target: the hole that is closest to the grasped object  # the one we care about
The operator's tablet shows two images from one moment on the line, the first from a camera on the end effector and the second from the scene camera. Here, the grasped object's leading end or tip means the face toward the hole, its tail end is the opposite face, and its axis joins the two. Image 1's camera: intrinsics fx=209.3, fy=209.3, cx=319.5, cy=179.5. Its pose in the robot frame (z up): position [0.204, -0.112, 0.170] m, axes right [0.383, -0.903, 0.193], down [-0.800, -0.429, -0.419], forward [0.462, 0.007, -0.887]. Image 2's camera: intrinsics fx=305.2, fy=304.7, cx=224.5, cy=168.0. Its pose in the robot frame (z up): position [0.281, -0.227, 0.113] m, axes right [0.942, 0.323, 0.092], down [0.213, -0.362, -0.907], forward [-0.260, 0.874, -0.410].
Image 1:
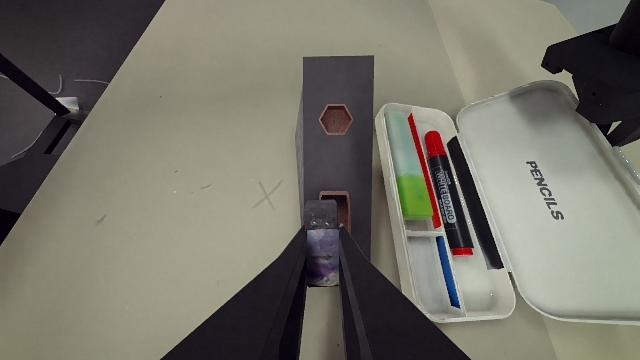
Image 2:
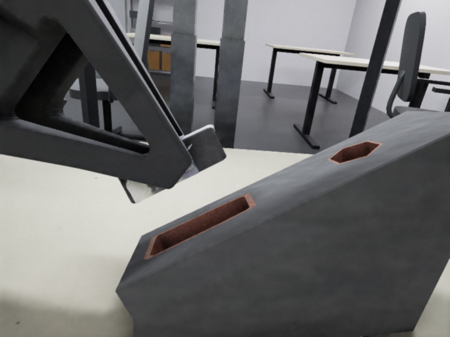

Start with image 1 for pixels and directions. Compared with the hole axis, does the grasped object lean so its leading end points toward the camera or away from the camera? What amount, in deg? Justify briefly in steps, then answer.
Leading end at [323, 236]
10 mm back along its center line: [323, 243]
If it were straight, that would be at [323, 243]
The difference has a component of 0.1 px away from the camera
At about 1.98 px/mm, that's 0.1 / 1.98 = 0.1 mm
Its tail end leans asin(0.1 / 10) = 1° that way, so its leading end points toward the camera
So: toward, 1°
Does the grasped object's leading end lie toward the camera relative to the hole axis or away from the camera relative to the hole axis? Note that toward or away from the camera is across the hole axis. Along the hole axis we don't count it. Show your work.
Image 1: leading end at [323, 236], hole at [335, 227]
Image 2: leading end at [181, 177], hole at [199, 224]
Let g be the gap along the axis, d the offset away from image 1's camera, and s the offset to the right in image 1
s ≈ -6.7 mm
In image 1 it looks 4.0 mm out along the axis: 0.29 g + 0.95 d + 0.08 s = 4.0
In image 2 it looks 20.0 mm out along the axis: 0.94 g + 0.05 d - 0.33 s = 20.0
Solving: g = 19.0 mm, d = -1.0 mm
So: toward
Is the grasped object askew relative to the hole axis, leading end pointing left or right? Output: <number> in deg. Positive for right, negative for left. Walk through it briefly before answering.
Leading end at [323, 236]
10 mm back along its center line: [323, 243]
If it were straight, that would be at [323, 243]
The difference has a component of 0.1 px right
At about 2.03 px/mm, that's 0.1 / 2.03 = 0.0 mm
Its tail end leans asin(0.0 / 10) = 0° that way
So: 0
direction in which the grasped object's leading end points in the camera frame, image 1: [0.04, -0.07, 1.00]
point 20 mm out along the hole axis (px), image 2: [177, 180]
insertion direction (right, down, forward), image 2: [0.42, 0.88, 0.21]
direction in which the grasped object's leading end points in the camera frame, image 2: [0.42, 0.88, 0.21]
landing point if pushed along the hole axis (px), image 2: [201, 217]
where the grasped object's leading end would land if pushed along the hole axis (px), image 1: [324, 226]
